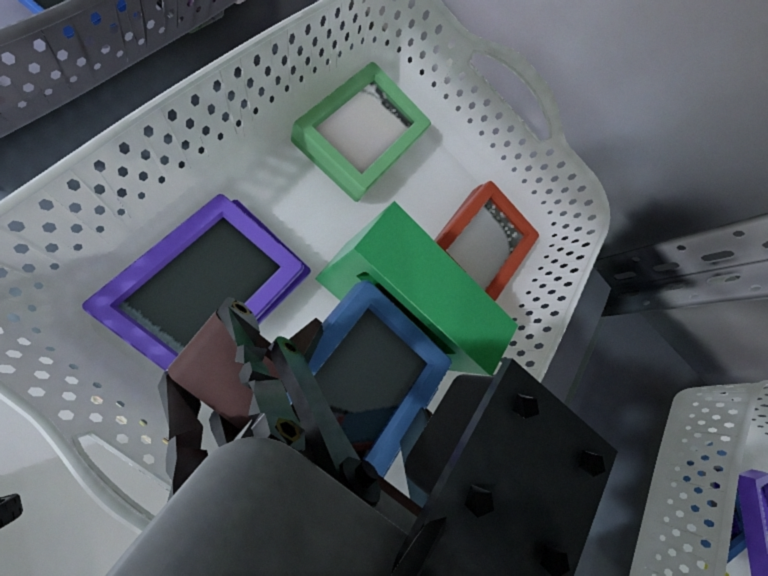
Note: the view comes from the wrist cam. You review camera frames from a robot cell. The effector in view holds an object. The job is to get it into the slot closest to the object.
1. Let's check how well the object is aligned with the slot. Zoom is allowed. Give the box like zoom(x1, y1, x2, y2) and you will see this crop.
zoom(250, 190, 510, 450)
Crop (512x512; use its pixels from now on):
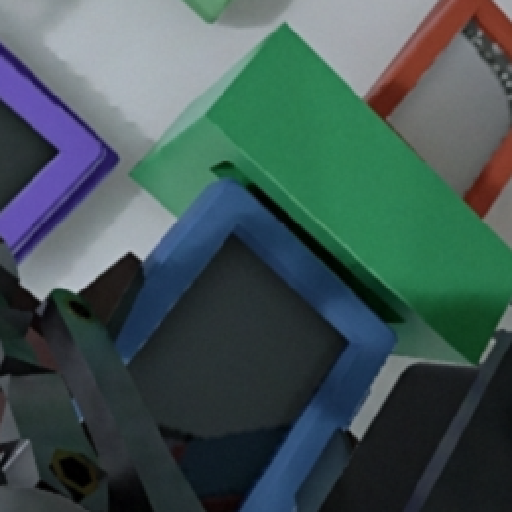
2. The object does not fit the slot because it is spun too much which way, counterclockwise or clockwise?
clockwise
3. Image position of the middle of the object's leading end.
[310, 258]
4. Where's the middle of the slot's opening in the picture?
[309, 247]
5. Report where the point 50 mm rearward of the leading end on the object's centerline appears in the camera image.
[203, 406]
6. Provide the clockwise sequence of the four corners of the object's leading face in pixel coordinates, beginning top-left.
[214, 179], [233, 171], [404, 337], [376, 333]
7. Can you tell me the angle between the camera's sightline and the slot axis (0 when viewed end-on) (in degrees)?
69°
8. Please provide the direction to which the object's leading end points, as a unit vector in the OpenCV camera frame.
[0.58, -0.73, 0.37]
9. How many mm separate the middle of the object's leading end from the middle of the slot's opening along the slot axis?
3.4 mm
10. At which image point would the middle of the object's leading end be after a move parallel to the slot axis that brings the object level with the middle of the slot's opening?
[316, 249]
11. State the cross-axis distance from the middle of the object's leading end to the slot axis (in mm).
2.8 mm
